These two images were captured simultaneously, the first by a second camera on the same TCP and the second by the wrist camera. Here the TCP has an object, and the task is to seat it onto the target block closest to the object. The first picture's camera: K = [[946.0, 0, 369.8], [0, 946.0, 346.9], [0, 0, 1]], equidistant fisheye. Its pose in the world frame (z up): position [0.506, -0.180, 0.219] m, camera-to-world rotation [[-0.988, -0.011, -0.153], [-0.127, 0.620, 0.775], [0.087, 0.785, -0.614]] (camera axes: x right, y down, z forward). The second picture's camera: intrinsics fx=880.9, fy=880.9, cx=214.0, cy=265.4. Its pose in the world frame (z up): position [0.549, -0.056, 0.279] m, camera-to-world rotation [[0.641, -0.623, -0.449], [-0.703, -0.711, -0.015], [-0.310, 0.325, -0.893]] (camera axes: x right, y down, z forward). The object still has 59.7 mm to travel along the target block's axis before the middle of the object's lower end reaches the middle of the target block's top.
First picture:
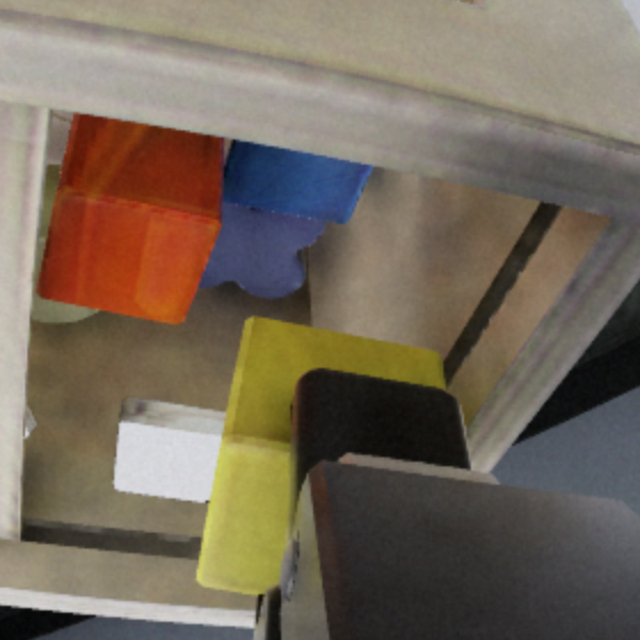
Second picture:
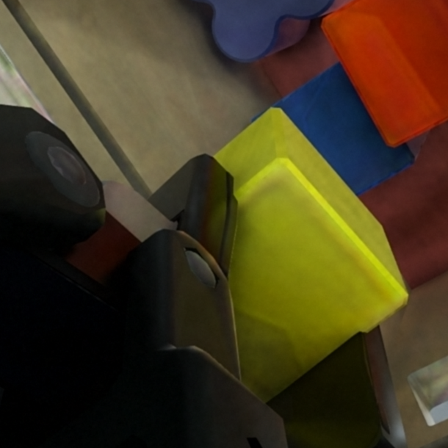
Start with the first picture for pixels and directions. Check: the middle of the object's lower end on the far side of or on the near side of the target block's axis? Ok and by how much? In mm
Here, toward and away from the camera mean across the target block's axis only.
near side, 1.3 mm
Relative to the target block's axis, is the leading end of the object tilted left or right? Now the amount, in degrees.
right, 5°
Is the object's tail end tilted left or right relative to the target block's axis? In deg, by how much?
left, 5°
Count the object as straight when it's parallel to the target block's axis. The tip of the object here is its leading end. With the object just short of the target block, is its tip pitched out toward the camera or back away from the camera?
Back away from the camera
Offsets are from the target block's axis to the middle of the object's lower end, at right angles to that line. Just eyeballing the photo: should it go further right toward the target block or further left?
It should go further left.
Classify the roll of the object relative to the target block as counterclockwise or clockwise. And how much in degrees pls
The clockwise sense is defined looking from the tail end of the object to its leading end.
counterclockwise, 5°
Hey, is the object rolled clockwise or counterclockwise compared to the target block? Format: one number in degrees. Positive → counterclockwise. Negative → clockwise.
5
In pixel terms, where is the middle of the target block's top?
[300, 164]
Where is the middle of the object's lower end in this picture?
[325, 407]
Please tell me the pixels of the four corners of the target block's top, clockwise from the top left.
[248, 91], [396, 124], [347, 228], [212, 203]
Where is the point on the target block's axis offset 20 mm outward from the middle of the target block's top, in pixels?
[304, 234]
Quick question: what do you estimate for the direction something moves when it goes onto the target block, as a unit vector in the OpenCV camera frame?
[-0.09, -0.78, 0.61]
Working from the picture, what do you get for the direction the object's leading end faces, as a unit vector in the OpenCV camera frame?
[0.00, -0.58, 0.81]
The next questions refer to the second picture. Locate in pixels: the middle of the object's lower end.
[265, 220]
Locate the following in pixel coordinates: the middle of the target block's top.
[330, 141]
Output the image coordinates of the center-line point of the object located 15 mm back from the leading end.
[267, 256]
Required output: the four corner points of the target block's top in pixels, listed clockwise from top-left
[246, 121], [350, 53], [417, 162], [312, 223]
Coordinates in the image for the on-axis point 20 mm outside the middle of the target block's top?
[312, 160]
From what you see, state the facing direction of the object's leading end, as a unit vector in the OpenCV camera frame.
[0.03, -0.43, 0.90]
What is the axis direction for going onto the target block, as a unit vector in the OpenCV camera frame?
[0.31, -0.33, 0.89]
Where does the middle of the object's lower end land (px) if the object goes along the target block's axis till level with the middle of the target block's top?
[330, 150]
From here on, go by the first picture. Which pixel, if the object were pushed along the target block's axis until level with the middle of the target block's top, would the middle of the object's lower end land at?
[308, 159]
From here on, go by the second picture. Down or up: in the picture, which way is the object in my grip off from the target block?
down
